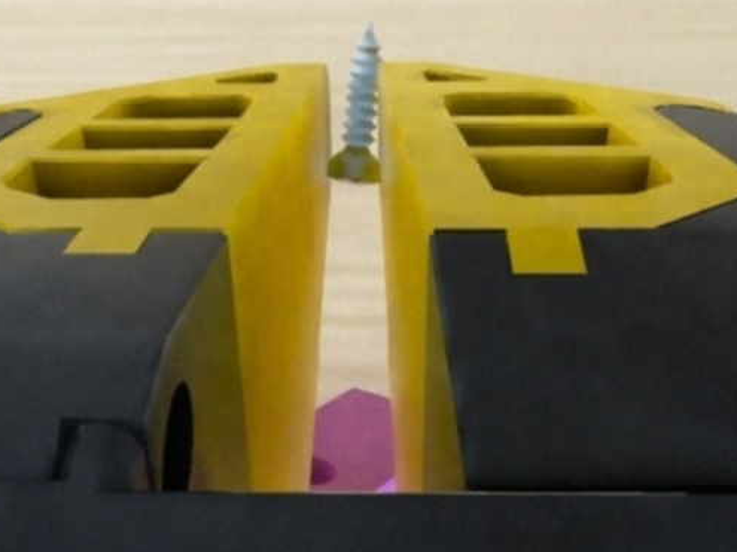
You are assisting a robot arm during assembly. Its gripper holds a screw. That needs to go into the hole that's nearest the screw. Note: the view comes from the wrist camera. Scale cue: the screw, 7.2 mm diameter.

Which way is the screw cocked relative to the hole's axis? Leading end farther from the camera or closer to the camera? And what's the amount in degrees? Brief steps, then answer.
If it were straight, the screw would be seen about 80° from end-on
It's seen about 79° from end-on
Its rear end leans 80 - 79 = 1° closer to the camera, so its leading end points farther from the camera
So: farther, 1°
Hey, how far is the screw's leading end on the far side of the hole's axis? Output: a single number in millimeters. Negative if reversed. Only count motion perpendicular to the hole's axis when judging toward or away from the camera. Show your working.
Leading end at [353, 181], hole at [302, 469]
Gap along the axis ≈ 33.8 mm
Pushed straight in, it lands at [314, 490]
Its miss has a component of 19.1 px closer to the camera
Scale that way ≈ 3.92 px/mm
Offset = 19.1 / 3.92 = 4.9 mm
So: -4.9
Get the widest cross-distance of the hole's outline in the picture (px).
70 px
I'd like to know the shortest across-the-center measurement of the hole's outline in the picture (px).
29 px
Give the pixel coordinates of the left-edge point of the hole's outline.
[267, 465]
